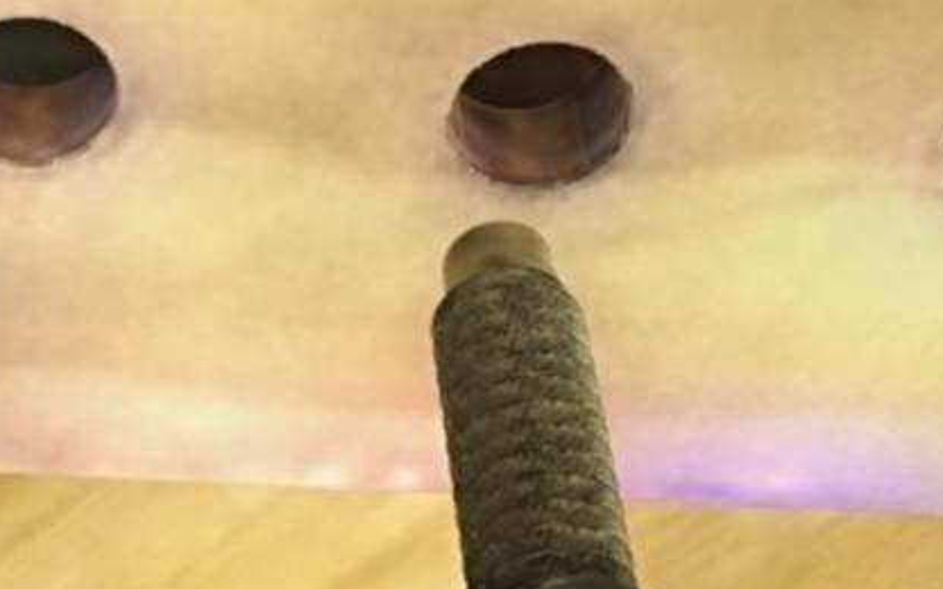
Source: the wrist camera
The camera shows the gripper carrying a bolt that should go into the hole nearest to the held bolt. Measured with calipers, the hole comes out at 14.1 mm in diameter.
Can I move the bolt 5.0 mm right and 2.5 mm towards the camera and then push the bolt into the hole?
Yes. It's already straight, so go ahead.

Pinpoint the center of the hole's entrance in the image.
(539, 118)

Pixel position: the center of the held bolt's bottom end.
(496, 258)

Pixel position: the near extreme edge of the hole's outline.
(528, 46)

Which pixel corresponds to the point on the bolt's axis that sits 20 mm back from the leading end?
(525, 440)

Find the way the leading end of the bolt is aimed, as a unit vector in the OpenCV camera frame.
[0.03, -0.72, 0.69]

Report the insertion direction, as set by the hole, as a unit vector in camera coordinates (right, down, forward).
[0.04, -0.72, 0.70]

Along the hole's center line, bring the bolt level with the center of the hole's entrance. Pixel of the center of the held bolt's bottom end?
(480, 154)

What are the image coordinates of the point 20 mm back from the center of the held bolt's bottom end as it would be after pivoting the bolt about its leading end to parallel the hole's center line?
(524, 439)
